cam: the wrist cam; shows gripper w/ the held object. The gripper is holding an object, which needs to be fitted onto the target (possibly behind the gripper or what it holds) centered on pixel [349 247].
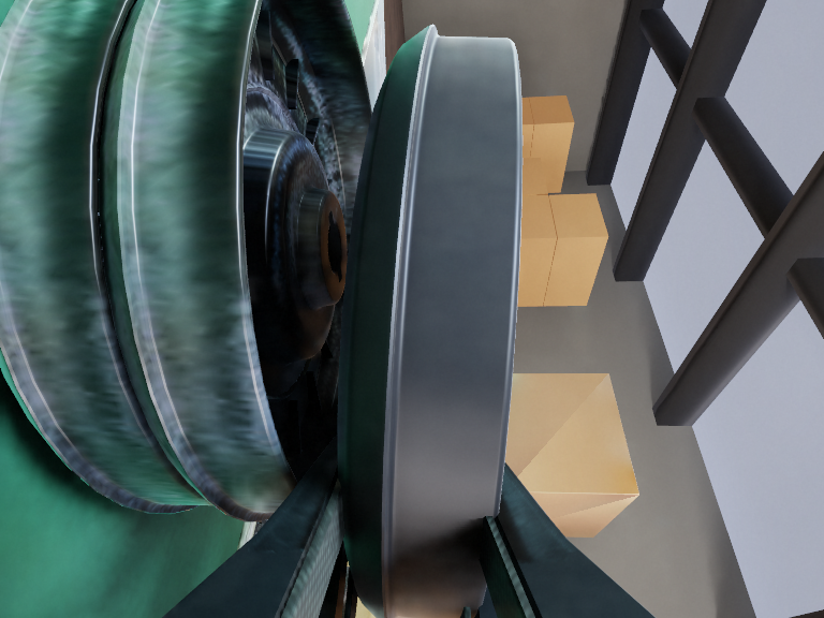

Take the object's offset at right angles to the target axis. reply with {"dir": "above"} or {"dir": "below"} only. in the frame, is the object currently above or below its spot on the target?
{"dir": "below"}
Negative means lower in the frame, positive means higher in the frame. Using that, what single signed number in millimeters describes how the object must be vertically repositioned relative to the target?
+20.2 mm
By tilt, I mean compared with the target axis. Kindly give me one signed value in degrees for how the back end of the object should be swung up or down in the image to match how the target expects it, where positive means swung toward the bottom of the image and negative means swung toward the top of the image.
-5°
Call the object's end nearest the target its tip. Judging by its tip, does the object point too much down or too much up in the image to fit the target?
up
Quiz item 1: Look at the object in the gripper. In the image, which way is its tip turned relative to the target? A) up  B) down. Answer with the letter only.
A
